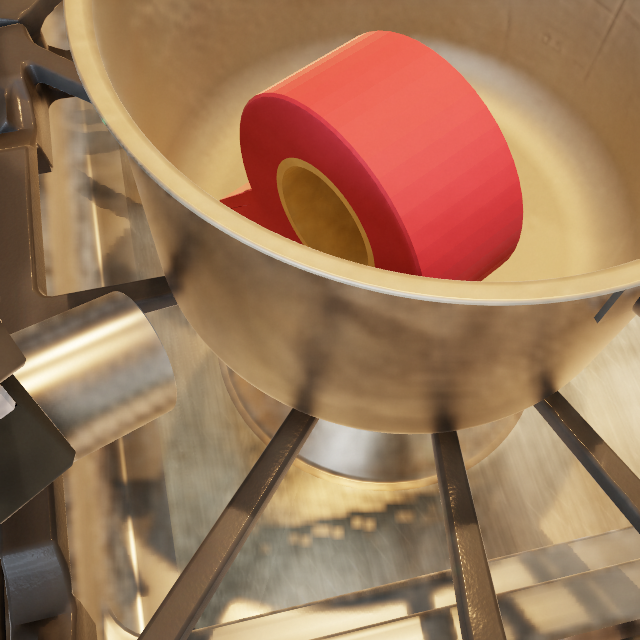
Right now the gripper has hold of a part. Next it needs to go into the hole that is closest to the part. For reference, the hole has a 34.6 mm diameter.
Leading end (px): (141,351)
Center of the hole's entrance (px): (323,225)
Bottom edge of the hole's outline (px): (360,280)
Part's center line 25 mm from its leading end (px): (40,399)
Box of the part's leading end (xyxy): [107, 290, 177, 410]
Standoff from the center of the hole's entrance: 57.0 mm
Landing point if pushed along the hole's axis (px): (324,227)
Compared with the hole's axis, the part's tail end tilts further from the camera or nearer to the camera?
Nearer
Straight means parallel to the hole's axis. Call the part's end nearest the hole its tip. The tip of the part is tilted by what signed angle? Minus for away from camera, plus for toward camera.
-11°
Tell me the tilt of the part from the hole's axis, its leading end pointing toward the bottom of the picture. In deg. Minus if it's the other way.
+9
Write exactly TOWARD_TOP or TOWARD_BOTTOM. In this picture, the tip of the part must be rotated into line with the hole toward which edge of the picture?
TOWARD_TOP
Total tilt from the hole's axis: 14 deg
